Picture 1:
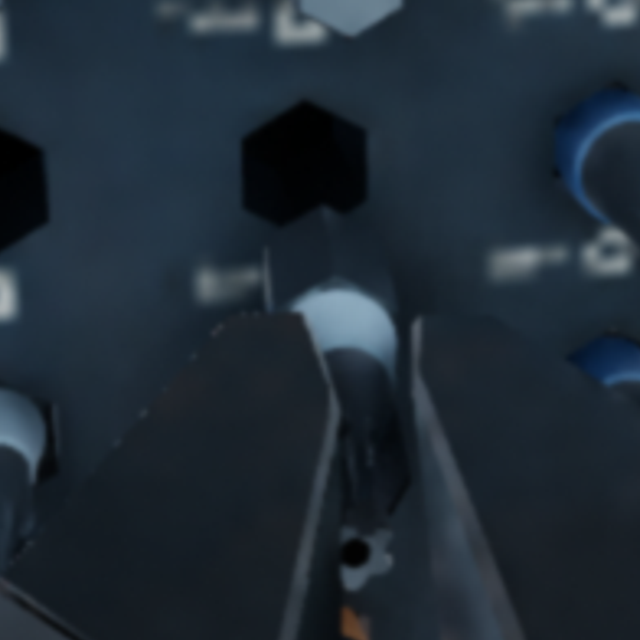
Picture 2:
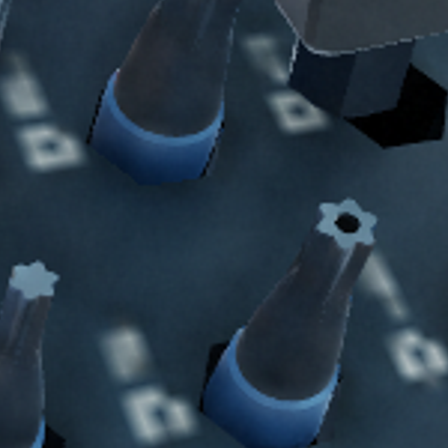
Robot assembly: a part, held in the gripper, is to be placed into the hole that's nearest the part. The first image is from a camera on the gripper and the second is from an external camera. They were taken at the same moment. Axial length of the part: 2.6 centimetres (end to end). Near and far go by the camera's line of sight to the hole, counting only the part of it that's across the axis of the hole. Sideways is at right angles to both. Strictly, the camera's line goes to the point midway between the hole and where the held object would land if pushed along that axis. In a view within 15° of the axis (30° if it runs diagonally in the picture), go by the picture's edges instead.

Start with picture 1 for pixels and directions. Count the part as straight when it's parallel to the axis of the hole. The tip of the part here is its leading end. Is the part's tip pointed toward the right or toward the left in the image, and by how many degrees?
Toward the right, 6.0°

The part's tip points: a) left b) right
b

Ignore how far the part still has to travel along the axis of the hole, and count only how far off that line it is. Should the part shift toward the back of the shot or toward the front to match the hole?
Toward the front
